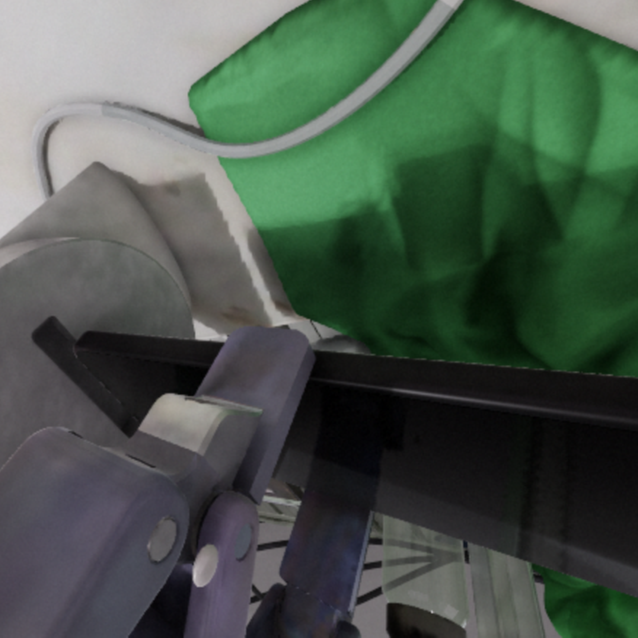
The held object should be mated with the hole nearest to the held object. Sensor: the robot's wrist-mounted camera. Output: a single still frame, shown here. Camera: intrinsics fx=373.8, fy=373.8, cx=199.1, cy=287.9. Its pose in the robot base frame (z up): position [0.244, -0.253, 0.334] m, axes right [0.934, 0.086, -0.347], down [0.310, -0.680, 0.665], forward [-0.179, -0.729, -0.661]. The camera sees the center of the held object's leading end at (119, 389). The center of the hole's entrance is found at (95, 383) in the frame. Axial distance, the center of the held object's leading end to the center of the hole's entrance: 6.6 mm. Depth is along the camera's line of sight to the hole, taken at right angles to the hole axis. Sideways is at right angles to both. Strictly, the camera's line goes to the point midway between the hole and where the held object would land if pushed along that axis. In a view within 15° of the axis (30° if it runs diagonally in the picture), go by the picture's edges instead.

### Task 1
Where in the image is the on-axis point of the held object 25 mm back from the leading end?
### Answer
(159, 398)

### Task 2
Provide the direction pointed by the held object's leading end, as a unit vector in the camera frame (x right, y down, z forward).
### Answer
[-0.79, 0.02, 0.62]

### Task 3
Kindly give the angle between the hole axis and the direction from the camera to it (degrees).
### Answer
36

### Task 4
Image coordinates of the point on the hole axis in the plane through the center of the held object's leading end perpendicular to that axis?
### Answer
(103, 387)

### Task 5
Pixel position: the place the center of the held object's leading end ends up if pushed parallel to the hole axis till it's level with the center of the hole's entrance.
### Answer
(111, 385)

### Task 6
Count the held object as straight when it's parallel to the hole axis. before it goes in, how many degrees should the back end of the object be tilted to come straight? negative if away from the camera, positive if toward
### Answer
+2°

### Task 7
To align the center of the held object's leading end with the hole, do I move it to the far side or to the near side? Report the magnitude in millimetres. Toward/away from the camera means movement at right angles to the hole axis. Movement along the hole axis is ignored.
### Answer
8.2 mm to the near side

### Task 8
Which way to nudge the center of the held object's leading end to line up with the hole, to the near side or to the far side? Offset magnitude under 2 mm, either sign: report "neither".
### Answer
near side

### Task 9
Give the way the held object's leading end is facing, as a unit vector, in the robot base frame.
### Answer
[-0.84, -0.53, -0.13]

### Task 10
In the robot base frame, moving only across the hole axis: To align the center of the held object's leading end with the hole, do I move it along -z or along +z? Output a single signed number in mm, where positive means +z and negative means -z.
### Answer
4.2

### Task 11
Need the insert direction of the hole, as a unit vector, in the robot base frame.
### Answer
[-0.82, -0.51, -0.26]

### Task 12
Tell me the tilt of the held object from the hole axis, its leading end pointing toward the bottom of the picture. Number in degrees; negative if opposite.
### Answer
8

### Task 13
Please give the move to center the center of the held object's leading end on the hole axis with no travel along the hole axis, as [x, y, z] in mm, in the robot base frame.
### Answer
[-4.8, 5.6, 4.2]
